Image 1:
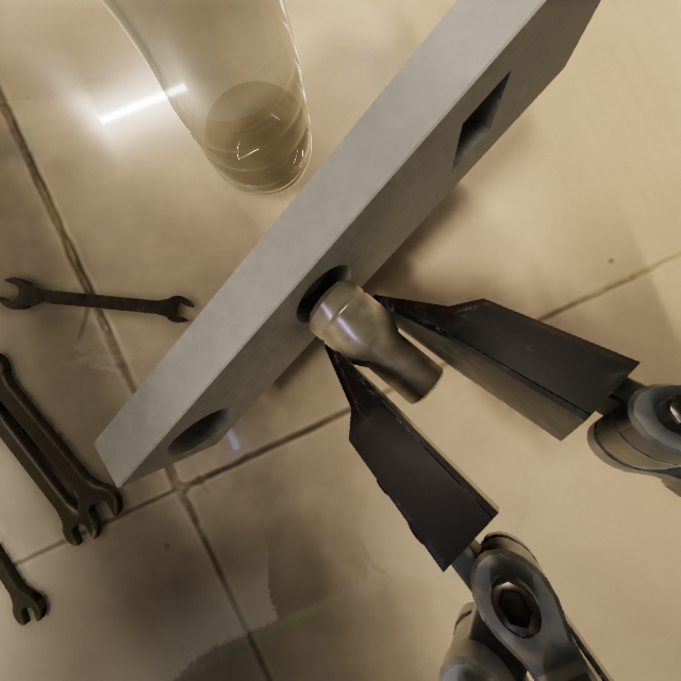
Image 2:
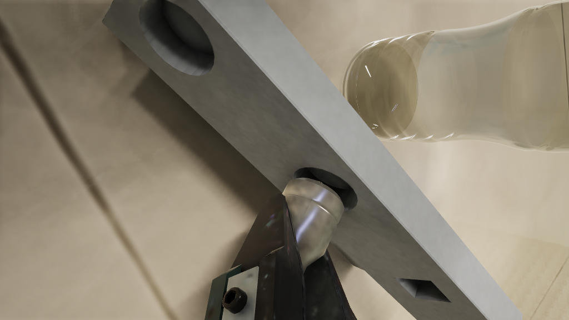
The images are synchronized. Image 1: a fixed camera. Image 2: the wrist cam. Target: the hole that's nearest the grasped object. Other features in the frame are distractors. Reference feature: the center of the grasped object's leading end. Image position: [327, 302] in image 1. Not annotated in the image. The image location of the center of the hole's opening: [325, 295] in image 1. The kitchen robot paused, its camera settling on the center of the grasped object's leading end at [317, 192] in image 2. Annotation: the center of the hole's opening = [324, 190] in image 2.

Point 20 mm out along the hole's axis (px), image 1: [368, 337]
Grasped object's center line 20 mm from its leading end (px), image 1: [373, 341]
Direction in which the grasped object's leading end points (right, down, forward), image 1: [-0.75, -0.65, 0.14]
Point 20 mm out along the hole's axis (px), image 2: [300, 239]
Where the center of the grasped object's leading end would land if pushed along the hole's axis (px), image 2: [319, 188]
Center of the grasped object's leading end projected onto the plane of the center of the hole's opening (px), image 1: [323, 299]

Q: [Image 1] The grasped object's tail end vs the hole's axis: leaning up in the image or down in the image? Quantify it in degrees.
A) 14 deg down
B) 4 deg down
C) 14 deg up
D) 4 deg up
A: D

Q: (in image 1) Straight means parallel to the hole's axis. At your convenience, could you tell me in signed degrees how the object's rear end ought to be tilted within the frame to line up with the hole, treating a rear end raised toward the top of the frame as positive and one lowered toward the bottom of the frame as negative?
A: -4°

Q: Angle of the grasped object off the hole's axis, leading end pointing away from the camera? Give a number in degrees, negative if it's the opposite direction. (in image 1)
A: -6

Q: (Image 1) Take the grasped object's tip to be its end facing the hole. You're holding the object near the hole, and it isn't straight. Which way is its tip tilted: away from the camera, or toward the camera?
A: toward

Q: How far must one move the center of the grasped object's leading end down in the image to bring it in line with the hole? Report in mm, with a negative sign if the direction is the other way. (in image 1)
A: -1.2

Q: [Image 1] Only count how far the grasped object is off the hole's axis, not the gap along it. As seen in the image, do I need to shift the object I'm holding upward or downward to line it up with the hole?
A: upward

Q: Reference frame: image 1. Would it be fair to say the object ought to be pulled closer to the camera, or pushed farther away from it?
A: pulled

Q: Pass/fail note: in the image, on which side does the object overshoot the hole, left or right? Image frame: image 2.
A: Left
